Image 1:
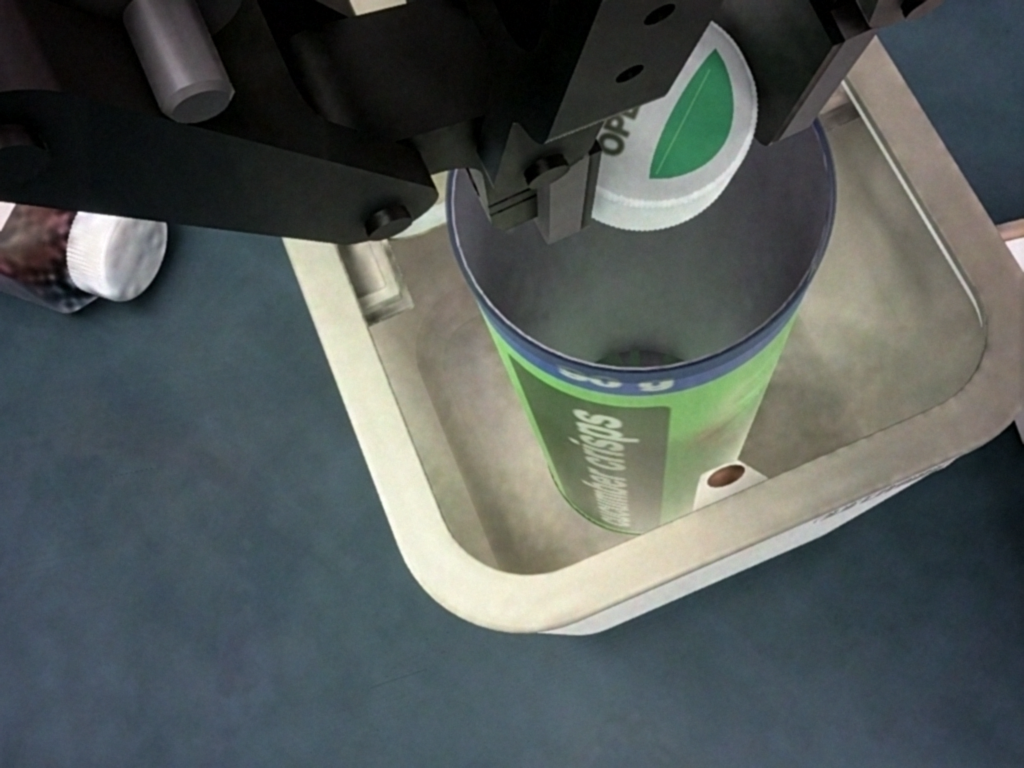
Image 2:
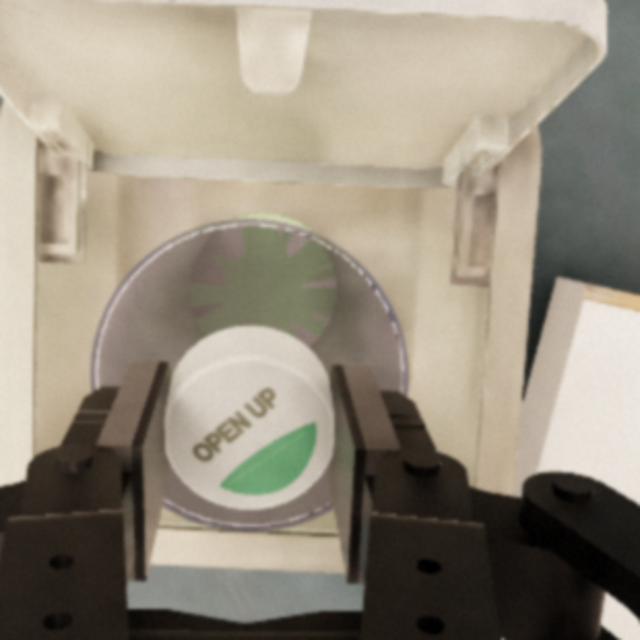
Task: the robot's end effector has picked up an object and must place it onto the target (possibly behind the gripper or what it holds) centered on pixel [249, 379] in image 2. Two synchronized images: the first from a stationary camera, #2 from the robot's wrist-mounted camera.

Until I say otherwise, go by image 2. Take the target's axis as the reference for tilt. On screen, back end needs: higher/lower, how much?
Higher, 13°
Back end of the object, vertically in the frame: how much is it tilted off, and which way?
13°, down
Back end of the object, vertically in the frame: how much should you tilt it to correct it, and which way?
13°, up
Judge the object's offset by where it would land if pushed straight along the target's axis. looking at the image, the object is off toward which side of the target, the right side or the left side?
the right side
